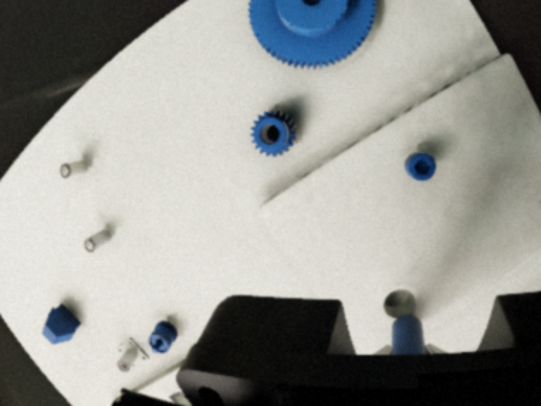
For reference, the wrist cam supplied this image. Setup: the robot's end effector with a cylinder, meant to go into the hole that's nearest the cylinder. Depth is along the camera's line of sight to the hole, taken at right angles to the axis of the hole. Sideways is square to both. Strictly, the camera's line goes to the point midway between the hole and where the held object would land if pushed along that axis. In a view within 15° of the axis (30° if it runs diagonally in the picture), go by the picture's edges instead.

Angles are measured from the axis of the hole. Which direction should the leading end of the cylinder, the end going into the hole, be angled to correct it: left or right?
left

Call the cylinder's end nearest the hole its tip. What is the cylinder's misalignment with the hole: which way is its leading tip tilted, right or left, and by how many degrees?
Right, 12 degrees

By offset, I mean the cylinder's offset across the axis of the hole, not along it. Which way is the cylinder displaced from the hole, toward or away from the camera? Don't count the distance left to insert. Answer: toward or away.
away

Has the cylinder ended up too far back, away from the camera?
Yes
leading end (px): (407, 327)
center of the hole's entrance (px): (400, 304)
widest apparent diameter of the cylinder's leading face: 31 px
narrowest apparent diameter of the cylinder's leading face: 25 px
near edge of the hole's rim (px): (393, 291)
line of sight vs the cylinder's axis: 31°
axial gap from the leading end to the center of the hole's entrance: 8 mm
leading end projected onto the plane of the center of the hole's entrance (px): (403, 320)
